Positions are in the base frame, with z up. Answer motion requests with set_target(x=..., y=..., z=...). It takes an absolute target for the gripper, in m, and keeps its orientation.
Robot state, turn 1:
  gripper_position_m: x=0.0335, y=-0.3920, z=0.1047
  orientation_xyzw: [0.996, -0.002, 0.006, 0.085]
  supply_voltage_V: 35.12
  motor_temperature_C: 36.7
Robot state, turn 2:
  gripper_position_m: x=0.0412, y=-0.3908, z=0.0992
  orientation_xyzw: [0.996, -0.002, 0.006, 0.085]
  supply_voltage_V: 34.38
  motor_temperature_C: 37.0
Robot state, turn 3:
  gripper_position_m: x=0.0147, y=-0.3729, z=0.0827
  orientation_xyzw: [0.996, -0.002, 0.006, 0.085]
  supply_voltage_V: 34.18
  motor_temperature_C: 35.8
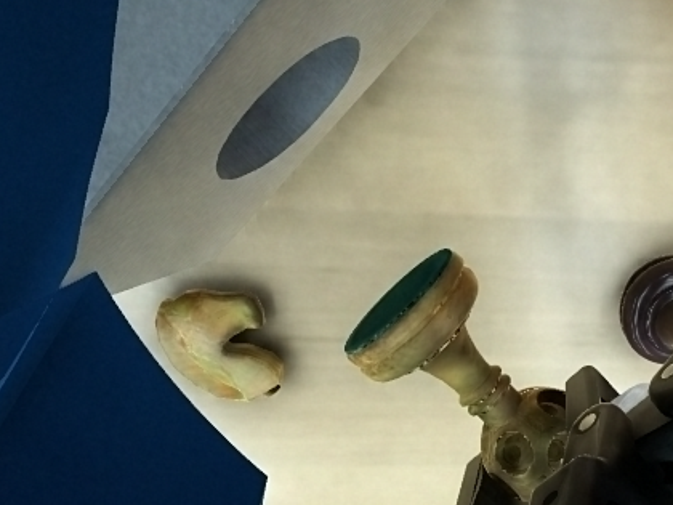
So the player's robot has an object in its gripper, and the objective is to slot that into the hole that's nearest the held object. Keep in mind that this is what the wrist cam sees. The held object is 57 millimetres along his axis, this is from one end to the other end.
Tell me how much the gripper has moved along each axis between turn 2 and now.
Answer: x=-0.0265, y=0.0179, z=-0.0165
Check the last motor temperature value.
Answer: 35.8 C
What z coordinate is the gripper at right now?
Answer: 0.0827
